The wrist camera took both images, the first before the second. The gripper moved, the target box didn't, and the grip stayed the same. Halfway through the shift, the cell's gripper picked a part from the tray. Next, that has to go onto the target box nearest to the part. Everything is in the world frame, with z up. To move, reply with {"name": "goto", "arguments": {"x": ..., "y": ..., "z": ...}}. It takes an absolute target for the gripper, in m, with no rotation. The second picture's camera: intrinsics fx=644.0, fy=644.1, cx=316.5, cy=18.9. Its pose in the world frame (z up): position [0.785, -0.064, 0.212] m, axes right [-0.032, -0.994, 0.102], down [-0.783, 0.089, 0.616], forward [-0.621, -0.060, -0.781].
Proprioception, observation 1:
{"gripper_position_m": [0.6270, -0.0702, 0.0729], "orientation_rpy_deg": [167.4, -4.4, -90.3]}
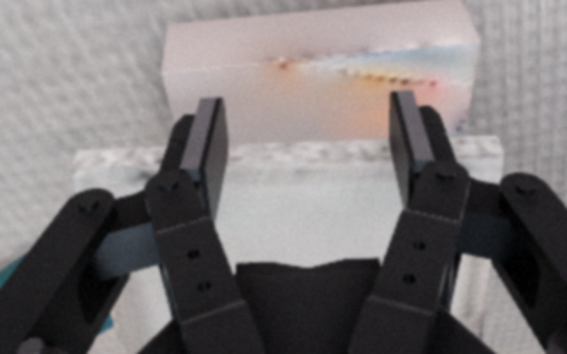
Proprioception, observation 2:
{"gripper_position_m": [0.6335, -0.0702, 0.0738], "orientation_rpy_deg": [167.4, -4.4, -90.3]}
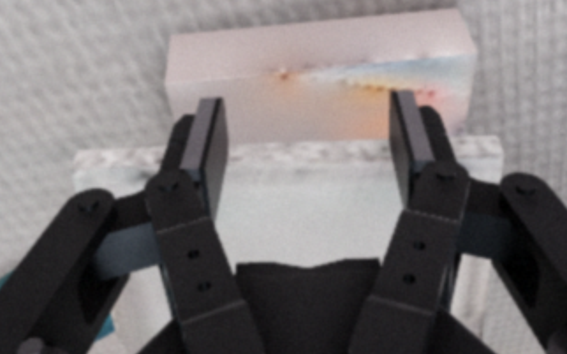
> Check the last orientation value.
[167.4, -4.4, -90.3]

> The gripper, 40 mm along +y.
{"name": "goto", "arguments": {"x": 0.6335, "y": -0.0302, "z": 0.0738}}
